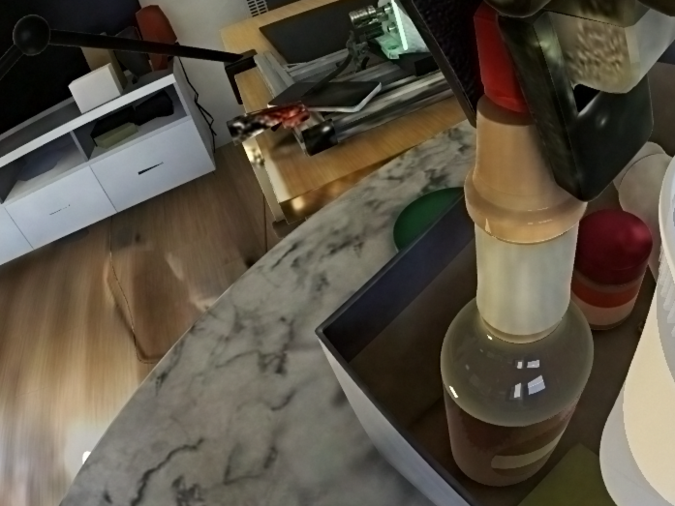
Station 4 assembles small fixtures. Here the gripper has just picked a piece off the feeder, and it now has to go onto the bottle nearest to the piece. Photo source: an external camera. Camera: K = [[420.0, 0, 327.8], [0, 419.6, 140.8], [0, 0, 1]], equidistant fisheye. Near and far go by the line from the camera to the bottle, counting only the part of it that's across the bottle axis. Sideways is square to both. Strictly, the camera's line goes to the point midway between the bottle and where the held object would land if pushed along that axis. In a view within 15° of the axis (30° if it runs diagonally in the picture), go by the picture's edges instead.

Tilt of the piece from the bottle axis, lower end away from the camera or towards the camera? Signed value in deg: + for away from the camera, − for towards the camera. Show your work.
If it were straight, the piece would be seen about 65° from end-on
It's seen about 66° from end-on
Its top leans 66 - 65 = 1° away from the camera, so its lower end points towards the camera
Answer: -1
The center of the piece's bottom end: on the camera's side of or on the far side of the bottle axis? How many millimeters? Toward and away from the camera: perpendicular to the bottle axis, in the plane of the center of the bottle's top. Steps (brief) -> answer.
Lower end at x=546, y=83, bottle at x=523, y=100
Gap along the axis ≈ 1.9 mm
Pushed straight on, it lands at x=546, y=93
Its miss has a component of 6.8 px away from the camera
Scale that way ≈ 2.45 px/mm
Offset = 6.8 / 2.45 = 2.8 mm
Answer: Far side, 2.8 mm
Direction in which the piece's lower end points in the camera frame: [0.25, 0.85, 0.46]
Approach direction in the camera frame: [0.27, 0.84, 0.46]
